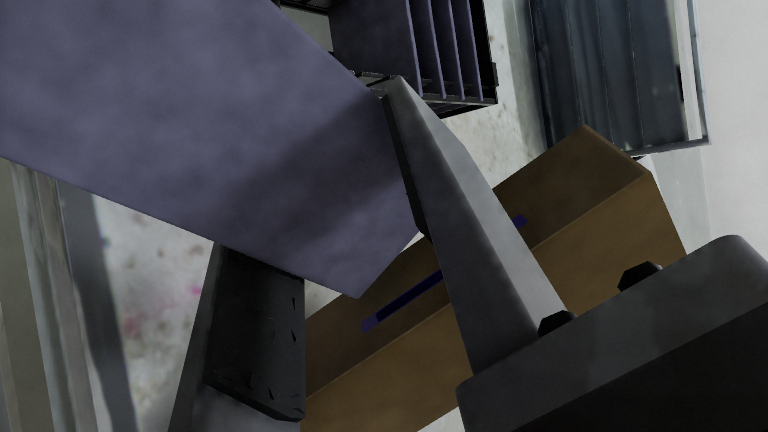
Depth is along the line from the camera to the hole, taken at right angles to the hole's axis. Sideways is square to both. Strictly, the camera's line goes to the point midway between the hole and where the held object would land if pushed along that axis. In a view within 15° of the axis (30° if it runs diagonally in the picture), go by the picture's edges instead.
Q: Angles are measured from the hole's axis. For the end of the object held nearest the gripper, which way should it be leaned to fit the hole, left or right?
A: right
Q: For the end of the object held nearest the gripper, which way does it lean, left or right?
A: left
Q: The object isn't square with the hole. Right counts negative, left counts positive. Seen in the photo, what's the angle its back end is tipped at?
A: 11°
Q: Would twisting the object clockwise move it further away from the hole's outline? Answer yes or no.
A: No
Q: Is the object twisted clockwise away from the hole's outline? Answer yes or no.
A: No
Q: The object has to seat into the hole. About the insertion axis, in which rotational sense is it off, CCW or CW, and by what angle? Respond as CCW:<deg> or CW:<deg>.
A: CCW:9
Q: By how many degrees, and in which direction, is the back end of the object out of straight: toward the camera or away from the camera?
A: 14°, toward the camera
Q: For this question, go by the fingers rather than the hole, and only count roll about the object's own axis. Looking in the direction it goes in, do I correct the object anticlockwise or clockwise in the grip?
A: clockwise
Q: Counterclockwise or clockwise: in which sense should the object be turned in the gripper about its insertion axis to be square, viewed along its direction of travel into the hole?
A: Clockwise
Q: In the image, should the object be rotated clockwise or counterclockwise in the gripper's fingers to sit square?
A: clockwise
